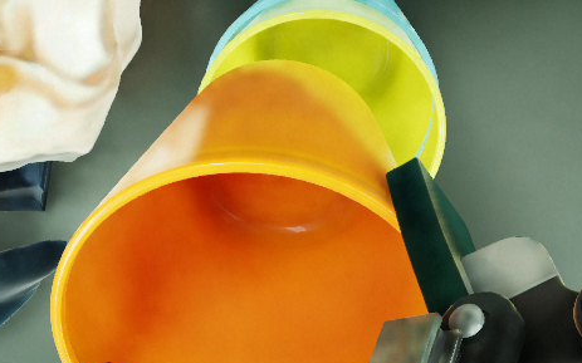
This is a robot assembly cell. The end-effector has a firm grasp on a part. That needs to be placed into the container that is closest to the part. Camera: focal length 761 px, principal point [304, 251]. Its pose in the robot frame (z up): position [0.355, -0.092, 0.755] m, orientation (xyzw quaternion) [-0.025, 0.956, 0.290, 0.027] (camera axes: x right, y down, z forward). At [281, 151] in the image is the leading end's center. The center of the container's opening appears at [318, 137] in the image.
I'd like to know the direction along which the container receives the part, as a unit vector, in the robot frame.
[0.00, 0.00, -1.00]
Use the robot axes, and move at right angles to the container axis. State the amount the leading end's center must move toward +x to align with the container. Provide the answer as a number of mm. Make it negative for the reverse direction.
-9
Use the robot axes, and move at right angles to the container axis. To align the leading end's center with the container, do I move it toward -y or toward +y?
+y
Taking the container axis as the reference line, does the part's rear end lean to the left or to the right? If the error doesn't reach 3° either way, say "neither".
neither
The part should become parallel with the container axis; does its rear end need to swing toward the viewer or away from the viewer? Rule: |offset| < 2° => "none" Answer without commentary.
none
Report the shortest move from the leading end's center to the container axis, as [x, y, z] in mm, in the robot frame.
[-9.5, 4.3, 0.0]
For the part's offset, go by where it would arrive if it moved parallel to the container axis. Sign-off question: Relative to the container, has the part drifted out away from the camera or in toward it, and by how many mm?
In toward the camera, 3 mm
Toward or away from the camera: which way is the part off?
Toward the camera
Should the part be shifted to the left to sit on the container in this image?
No
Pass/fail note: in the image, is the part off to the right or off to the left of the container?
Off to the left
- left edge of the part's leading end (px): [190, 137]
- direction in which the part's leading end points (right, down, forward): [0.04, -0.55, 0.84]
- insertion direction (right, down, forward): [0.07, -0.55, 0.83]
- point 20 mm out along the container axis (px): [314, 168]
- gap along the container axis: 19 mm
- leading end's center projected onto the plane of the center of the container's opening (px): [287, 123]
